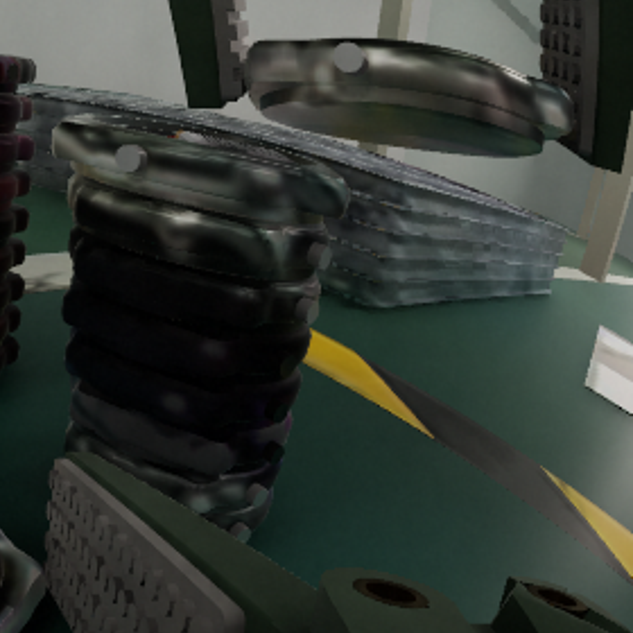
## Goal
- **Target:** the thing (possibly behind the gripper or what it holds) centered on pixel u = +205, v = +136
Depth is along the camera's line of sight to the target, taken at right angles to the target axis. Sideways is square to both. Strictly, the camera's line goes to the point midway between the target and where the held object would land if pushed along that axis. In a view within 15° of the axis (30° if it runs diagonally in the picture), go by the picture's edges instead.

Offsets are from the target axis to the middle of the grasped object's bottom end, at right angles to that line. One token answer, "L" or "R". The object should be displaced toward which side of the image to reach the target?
L

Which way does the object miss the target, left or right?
right

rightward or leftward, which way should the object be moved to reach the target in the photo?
leftward

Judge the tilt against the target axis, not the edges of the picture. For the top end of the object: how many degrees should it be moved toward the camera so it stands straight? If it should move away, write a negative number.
+9°

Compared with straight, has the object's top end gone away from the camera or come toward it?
Away

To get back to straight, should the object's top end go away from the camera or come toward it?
Toward

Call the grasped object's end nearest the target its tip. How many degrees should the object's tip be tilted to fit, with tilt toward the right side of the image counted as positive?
-11°

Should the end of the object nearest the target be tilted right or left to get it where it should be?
left

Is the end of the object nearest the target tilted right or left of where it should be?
right
